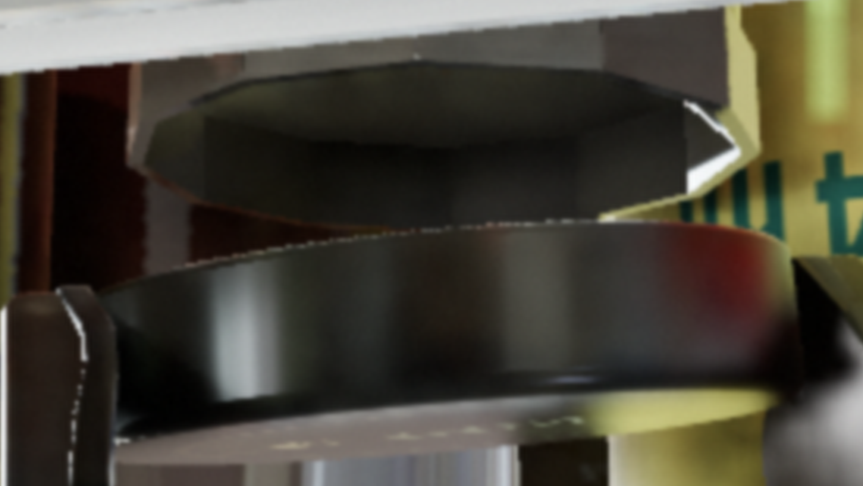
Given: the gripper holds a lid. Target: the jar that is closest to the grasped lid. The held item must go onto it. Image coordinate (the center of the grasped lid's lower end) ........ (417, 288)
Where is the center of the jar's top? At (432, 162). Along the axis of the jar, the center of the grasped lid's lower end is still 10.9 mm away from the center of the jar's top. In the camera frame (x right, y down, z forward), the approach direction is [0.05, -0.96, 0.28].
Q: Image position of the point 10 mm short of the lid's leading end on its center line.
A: (430, 408)
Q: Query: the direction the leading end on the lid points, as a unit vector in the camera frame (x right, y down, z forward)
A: [-0.07, -0.97, 0.23]
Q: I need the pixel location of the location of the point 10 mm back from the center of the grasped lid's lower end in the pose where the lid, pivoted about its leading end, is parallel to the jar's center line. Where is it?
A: (416, 407)
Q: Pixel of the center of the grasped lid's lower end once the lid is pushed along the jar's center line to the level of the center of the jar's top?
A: (417, 162)
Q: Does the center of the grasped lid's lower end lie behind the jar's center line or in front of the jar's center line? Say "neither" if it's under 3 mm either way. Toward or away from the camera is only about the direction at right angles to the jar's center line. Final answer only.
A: neither
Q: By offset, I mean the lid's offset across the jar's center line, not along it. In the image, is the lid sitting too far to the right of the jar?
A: No
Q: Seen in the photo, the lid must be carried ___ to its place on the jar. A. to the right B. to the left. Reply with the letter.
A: A
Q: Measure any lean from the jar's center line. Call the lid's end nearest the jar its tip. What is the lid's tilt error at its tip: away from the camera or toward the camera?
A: The tip is off by 4.2° toward the camera.
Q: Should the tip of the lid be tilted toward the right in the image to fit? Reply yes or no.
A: yes
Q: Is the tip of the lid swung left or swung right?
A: It's swung left.
